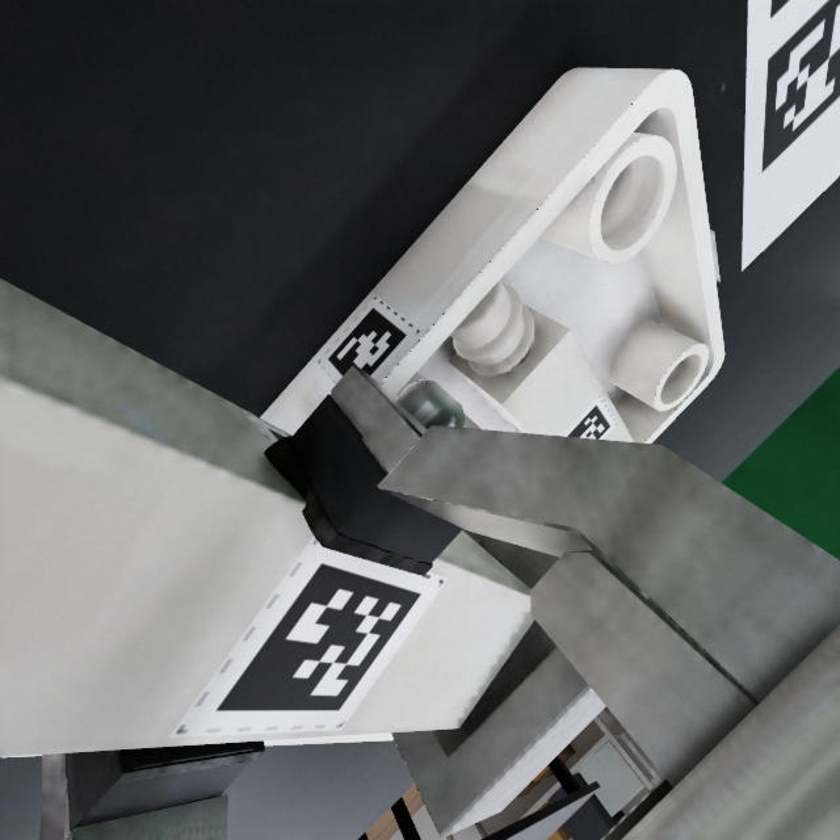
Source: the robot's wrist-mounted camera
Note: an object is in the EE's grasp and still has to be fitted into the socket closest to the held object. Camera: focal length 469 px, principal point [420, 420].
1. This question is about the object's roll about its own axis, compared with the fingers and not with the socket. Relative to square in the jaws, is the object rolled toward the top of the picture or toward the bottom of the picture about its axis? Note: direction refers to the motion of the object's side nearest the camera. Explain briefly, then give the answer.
Across its leading end, its midline runs from [414, 670] to [494, 557]
Square in the fingers, that would run from [409, 662] to [500, 564]
So it's rolled about 8° toward the top of the picture
Answer: Up
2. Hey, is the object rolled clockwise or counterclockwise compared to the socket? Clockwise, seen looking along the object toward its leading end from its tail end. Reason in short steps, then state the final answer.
Across its leading end, its midline runs from [414, 670] to [494, 557]
Matched to the socket, that would run from [409, 661] to [501, 564]
So it's rolled about 9° counterclockwise
Answer: Counterclockwise
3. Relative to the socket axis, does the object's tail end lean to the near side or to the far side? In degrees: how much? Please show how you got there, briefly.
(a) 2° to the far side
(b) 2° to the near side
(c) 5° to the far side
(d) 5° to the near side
If it were straight, the object would be seen about 30° from end-on
It's seen about 32° from end-on
Its tail end leans 32 - 30 = 2° to the far side, so its leading end points to the near side
Answer: a
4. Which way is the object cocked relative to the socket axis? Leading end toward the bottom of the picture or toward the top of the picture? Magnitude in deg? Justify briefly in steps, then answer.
Leading end at [454, 613]
50 mm back along its center line: [276, 565]
If it were straight, that would be at [280, 572]
The difference has a component of 7.0 px toward the top of the picture
At about 7.5 px/mm, that's 7.0 / 7.5 = 0.9 mm
Its tail end leans asin(0.9 / 50) = 1° that way, so its leading end points toward the bottom of the picture
Answer: 1° down
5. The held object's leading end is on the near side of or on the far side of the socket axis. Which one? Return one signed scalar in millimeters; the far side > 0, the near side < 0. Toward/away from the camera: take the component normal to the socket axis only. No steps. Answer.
-0.6
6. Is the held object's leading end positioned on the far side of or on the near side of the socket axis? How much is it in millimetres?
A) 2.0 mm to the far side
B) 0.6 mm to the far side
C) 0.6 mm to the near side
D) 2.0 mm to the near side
C
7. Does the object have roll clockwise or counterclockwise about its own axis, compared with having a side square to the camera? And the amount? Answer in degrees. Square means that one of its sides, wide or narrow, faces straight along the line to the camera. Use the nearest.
27° clockwise
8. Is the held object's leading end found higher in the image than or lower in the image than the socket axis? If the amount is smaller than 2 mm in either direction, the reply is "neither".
Higher
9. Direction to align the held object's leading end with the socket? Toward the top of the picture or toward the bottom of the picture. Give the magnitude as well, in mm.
2.6 mm down
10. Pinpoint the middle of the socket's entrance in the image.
[457, 627]
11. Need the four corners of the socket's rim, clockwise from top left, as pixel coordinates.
[464, 519], [565, 637], [447, 758], [372, 619]
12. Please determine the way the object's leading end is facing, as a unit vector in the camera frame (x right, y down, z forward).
[0.57, 0.43, 0.70]
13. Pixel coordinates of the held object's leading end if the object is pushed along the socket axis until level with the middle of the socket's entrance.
[461, 615]
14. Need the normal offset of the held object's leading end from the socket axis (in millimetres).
2.7
